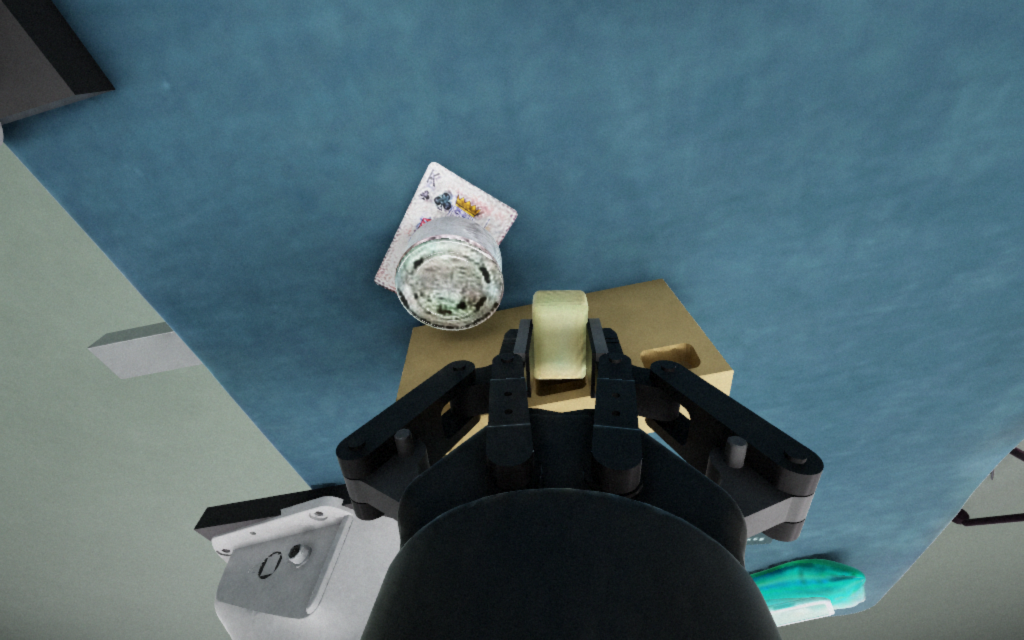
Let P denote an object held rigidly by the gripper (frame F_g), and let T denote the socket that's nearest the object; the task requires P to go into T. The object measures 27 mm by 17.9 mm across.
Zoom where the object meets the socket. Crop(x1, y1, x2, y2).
crop(490, 270, 660, 440)
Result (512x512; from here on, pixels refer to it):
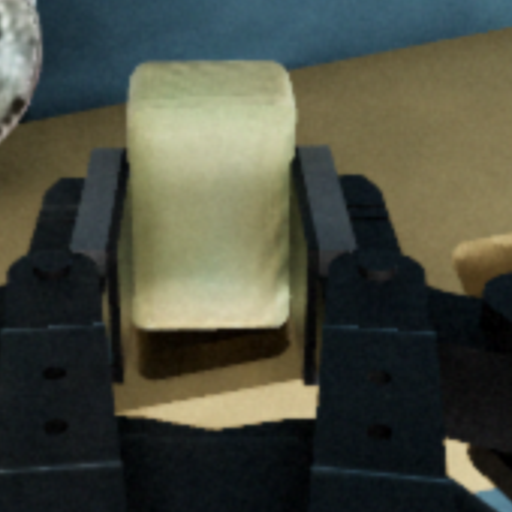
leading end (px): [210, 312]
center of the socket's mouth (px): [211, 328]
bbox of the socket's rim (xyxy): [131, 279, 292, 380]
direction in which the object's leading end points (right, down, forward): [0.05, 0.92, 0.38]
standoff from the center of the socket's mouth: 3.7 mm
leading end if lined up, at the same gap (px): [208, 312]
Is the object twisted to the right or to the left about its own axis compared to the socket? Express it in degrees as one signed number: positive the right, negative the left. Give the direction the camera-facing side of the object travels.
-7
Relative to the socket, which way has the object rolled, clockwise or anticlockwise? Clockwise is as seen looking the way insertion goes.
clockwise
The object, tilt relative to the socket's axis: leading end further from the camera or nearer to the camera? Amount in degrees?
nearer, 14 degrees
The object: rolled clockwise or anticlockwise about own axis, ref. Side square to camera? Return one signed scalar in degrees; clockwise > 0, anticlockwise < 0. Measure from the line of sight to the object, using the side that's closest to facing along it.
-2
